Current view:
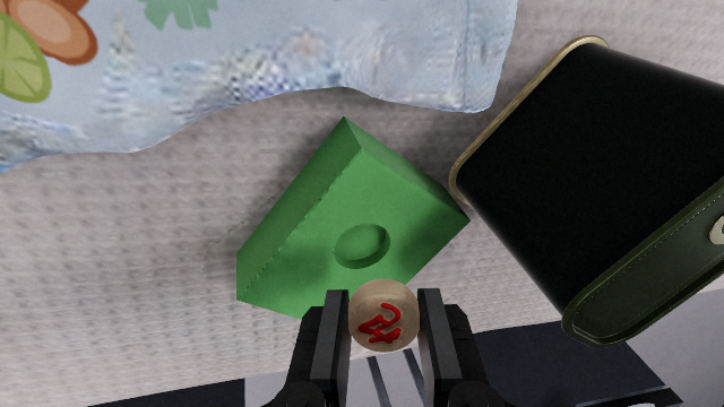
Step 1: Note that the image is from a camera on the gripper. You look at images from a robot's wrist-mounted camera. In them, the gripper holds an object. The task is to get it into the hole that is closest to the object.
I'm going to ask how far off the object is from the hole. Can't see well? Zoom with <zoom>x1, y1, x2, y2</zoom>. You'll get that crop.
<zoom>320, 150, 500, 330</zoom>
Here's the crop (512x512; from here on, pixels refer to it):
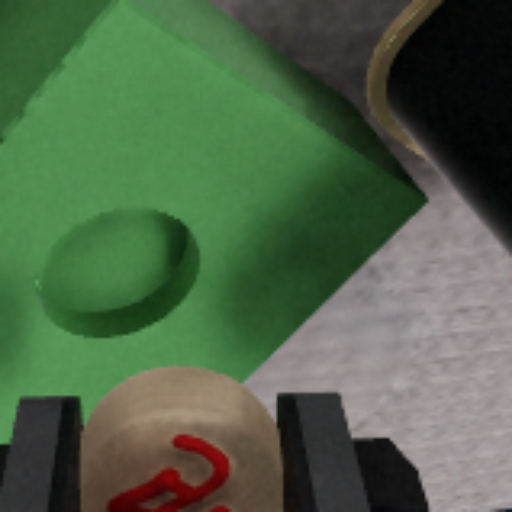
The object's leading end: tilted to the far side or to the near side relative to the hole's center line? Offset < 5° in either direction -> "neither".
far side
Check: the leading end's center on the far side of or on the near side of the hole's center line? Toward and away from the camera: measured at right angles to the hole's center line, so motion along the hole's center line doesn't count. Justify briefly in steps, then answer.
Leading end at (179, 443), hole at (119, 275)
Gap along the axis ≈ 37.3 mm
Pushed straight in, it lands at (105, 248)
Its miss has a component of 30.5 px to the near side
Scale that way ≈ 4.87 px/mm
Offset = 30.5 / 4.87 = 6.3 mm
Final answer: near side
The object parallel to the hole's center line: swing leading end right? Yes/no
no
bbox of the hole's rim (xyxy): [36, 208, 200, 337]
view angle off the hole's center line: 44°
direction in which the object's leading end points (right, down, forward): [0.04, -0.38, 0.93]
